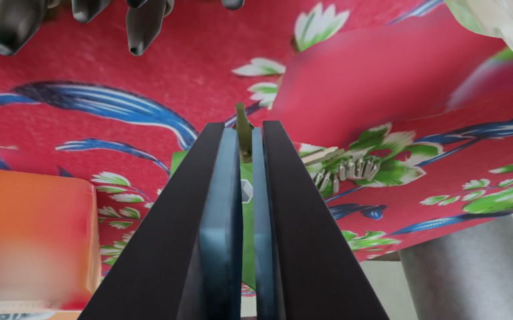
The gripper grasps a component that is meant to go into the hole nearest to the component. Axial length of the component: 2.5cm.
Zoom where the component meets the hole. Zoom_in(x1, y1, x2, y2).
zoom_in(150, 90, 320, 260)
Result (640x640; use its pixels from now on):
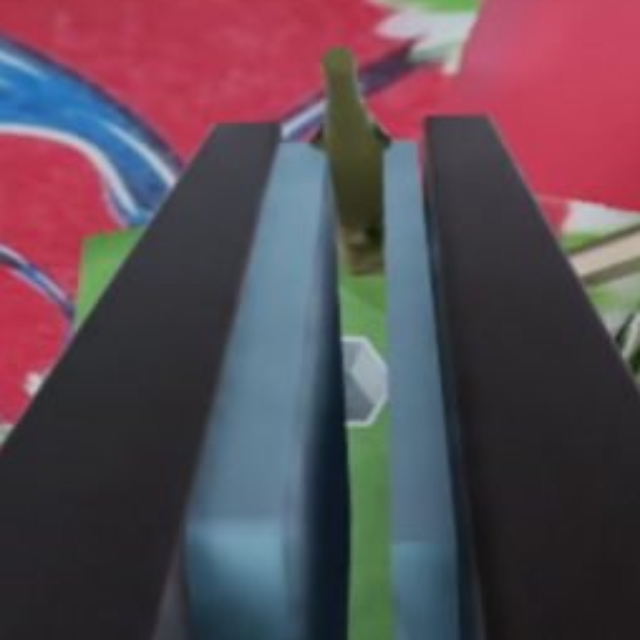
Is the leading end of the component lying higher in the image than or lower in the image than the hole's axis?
Higher
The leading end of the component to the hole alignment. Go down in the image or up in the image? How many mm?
Down, 2.9 mm
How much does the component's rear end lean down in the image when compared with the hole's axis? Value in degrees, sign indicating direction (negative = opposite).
-7
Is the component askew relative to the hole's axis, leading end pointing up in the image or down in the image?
Down
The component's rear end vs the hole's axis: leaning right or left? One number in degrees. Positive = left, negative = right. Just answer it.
+9
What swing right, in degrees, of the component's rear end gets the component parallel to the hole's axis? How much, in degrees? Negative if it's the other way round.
+9
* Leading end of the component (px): (368, 254)
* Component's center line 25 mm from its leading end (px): (336, 57)
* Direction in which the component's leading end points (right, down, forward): [0.04, 0.40, 0.91]
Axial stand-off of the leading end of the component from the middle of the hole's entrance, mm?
Can't tell exactly from nearly end-on: roughly 29 to 41 mm. A side view would settle it.
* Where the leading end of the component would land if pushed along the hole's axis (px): (336, 351)
